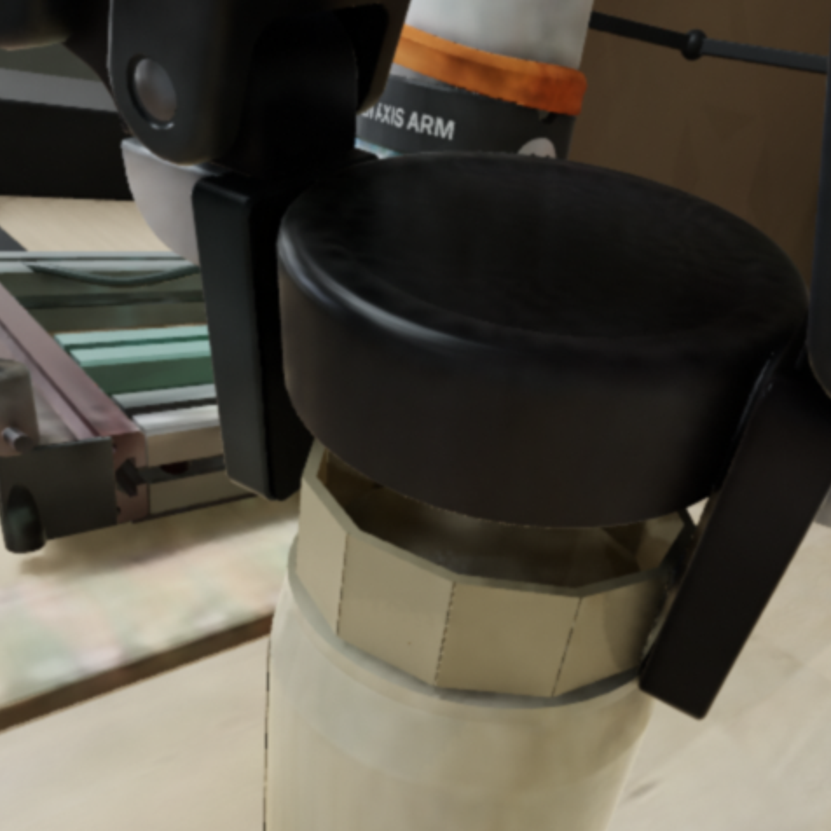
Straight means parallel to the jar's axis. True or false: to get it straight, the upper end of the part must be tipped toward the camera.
False
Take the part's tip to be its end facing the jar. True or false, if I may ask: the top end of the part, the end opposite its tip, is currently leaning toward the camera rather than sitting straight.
True
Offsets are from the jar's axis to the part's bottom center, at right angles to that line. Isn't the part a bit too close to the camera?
No
